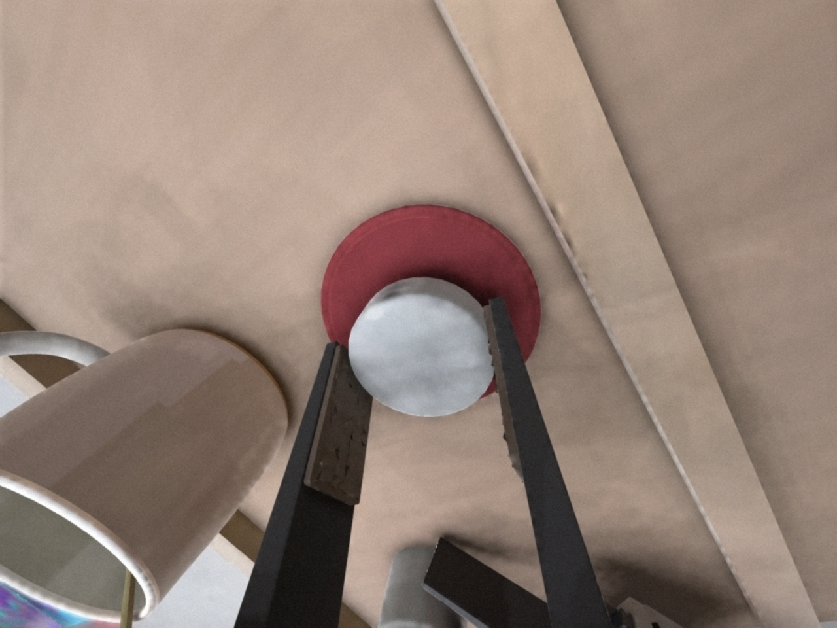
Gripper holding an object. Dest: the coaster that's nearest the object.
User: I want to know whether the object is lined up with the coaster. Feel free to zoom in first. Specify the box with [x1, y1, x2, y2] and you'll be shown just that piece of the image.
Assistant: [300, 180, 720, 600]
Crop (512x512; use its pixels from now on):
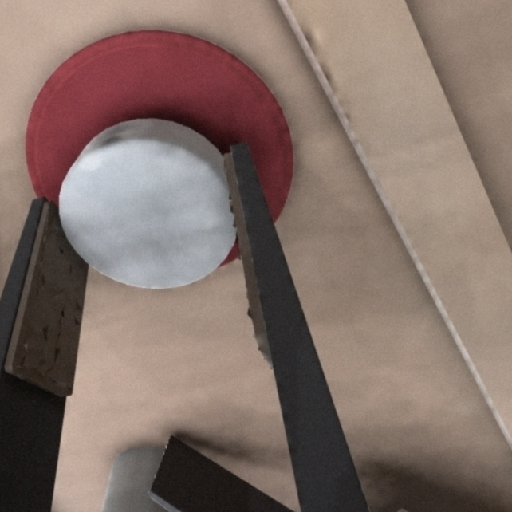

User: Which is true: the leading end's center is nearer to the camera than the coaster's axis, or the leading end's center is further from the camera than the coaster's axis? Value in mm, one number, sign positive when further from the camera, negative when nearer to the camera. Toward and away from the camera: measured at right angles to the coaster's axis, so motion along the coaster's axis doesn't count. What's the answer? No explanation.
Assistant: 1

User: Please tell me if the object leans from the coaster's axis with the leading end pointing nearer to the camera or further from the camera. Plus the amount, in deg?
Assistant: Nearer, 3°

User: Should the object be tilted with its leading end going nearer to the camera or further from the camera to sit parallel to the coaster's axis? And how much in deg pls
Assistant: Further, 3°

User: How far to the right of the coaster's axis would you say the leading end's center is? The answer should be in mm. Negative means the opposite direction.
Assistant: 2

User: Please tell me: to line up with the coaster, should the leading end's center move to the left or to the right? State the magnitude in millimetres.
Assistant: Left, 2 mm

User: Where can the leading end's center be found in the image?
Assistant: x=152, y=193

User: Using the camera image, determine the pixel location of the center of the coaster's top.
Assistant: x=152, y=171

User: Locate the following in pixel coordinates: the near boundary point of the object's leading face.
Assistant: x=175, y=121

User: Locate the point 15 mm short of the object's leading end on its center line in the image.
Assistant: x=145, y=222

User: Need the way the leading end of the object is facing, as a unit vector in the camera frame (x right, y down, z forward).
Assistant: [0.15, -0.46, 0.87]

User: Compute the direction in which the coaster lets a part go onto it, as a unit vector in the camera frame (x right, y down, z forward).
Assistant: [0.16, -0.42, 0.89]

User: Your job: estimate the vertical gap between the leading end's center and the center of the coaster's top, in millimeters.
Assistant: 11 mm

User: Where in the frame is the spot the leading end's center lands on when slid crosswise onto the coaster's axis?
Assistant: x=146, y=187

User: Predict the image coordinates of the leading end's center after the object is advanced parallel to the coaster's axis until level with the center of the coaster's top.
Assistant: x=157, y=176

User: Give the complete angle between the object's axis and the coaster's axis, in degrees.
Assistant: 3°

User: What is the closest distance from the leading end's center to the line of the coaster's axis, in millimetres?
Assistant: 3 mm
